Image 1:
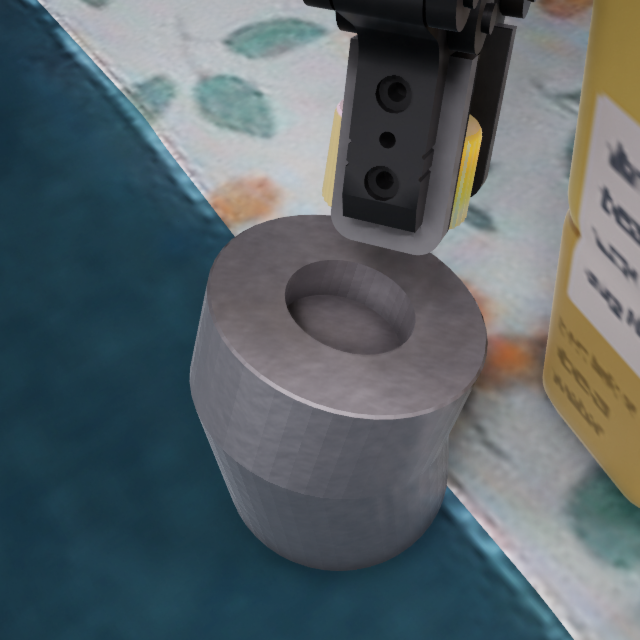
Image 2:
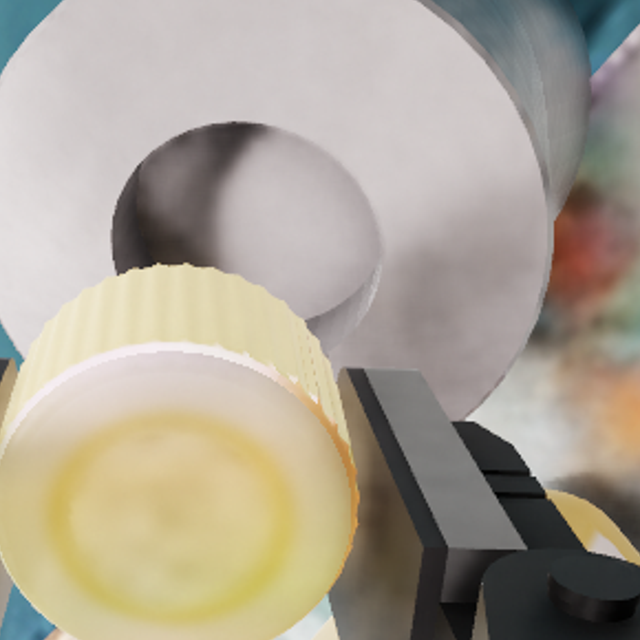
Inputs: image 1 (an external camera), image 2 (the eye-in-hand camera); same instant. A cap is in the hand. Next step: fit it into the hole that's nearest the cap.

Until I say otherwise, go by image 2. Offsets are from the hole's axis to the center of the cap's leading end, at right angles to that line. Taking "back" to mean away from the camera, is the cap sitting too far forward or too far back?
too far back

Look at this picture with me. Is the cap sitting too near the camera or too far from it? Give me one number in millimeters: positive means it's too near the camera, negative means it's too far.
-1.8 mm

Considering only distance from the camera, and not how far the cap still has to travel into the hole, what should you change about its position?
Move it closer to the camera

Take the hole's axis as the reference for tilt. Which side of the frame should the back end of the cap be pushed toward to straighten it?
Left

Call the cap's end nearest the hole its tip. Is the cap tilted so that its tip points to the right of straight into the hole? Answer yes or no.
no

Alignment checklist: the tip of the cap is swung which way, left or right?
left

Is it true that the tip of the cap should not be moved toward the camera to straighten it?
No

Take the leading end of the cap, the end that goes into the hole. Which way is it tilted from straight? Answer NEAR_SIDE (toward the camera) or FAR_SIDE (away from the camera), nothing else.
FAR_SIDE
